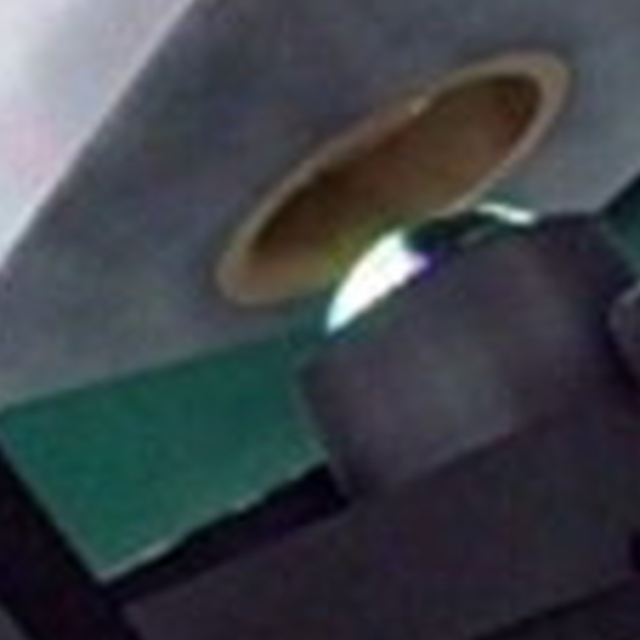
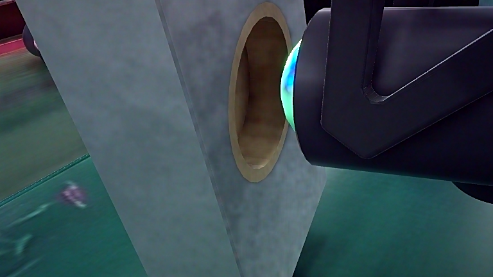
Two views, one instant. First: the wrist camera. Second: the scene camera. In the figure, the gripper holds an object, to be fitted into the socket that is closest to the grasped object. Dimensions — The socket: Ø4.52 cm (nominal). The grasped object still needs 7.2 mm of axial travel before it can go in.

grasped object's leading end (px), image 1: [409, 234]
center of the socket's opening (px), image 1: [397, 185]
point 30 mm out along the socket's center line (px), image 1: [522, 381]
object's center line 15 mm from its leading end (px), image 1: [466, 338]
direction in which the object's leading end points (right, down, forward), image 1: [-0.44, -0.85, 0.28]
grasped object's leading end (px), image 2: [286, 86]
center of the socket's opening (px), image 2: [265, 93]
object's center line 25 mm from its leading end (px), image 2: [372, 90]
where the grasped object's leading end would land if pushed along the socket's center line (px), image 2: [263, 84]
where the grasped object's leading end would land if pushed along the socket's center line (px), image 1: [380, 188]
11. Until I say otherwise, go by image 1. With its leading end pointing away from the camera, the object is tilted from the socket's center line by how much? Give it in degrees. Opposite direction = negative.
1
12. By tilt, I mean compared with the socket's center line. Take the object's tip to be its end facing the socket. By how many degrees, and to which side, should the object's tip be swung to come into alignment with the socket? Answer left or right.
4 degrees, left
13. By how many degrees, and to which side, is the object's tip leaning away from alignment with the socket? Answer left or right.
4 degrees, right
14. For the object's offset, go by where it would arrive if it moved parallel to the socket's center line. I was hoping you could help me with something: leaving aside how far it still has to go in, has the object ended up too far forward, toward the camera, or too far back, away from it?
forward
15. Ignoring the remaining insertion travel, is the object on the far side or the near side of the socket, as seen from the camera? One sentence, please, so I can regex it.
It is on the near side.
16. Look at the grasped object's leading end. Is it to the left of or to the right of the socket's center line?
left
